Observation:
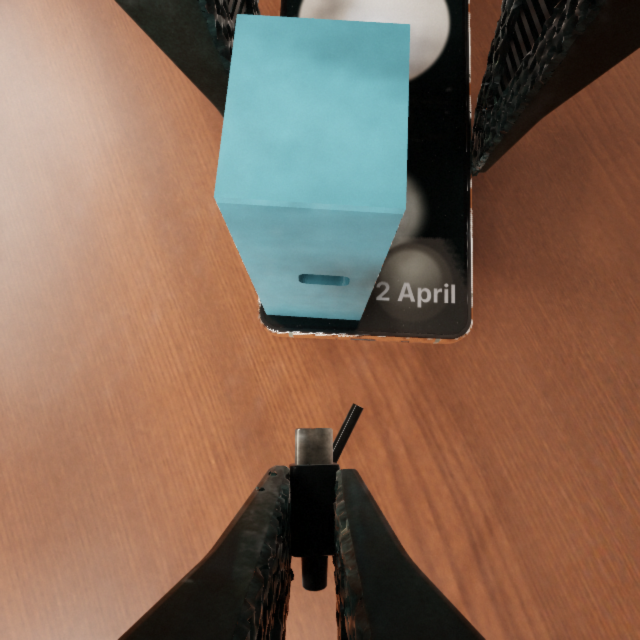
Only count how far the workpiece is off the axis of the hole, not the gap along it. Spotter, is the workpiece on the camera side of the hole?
Yes
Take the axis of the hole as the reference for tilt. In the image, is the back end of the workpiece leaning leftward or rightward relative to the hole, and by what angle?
Rightward, 4°
